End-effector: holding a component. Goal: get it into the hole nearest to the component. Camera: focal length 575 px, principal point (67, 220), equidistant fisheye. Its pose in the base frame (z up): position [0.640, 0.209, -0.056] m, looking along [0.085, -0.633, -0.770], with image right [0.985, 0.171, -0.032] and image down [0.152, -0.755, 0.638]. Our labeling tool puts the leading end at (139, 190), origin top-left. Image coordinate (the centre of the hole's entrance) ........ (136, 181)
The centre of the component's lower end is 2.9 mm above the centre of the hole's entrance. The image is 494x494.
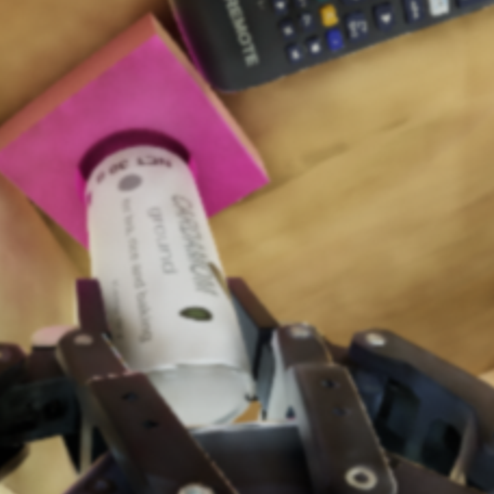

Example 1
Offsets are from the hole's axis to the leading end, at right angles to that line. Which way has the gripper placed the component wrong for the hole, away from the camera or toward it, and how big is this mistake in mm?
Away from the camera, 2.1 mm.
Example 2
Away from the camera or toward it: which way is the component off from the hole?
away
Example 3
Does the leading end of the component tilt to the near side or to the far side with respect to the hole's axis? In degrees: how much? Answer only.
near side, 2 degrees
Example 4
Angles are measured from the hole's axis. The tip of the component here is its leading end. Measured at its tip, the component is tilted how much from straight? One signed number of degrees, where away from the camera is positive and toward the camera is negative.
-2°
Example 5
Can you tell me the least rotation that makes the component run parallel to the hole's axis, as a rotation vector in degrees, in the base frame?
[-1, -4, 0]
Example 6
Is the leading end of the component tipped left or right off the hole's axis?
left
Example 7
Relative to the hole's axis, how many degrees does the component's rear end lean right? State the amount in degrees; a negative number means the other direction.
3
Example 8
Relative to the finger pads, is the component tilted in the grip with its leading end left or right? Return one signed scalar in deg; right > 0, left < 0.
-1
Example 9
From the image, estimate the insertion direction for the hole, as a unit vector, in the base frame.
[0.00, 0.00, -1.00]
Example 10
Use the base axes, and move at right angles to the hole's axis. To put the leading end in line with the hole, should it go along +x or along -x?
-x
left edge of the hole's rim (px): (75, 187)
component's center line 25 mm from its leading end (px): (149, 236)
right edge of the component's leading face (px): (193, 182)
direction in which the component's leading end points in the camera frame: [-0.03, -0.65, 0.76]
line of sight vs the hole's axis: 36 degrees
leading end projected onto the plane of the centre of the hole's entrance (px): (139, 185)
